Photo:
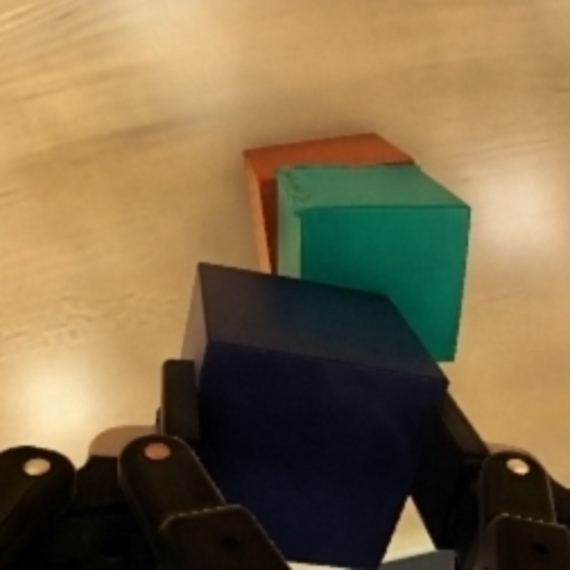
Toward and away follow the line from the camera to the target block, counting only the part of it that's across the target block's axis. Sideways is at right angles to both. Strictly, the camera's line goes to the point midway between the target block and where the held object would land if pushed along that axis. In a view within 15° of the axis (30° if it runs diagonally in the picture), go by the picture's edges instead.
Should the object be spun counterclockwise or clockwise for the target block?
Counterclockwise

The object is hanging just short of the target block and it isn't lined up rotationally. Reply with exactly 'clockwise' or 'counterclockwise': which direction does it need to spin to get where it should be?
counterclockwise

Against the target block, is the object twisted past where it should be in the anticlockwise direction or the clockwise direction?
clockwise

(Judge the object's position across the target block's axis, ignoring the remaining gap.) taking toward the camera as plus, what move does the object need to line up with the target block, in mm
+6.6 mm

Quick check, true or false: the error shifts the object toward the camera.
False

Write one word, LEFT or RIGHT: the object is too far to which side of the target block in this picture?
LEFT

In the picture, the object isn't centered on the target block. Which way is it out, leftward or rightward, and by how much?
Leftward, 33.6 mm

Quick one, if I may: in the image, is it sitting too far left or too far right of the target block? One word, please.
left

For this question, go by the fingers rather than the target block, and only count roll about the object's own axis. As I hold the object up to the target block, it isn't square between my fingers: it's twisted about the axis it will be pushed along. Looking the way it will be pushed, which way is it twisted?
Clockwise

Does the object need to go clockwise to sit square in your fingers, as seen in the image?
No
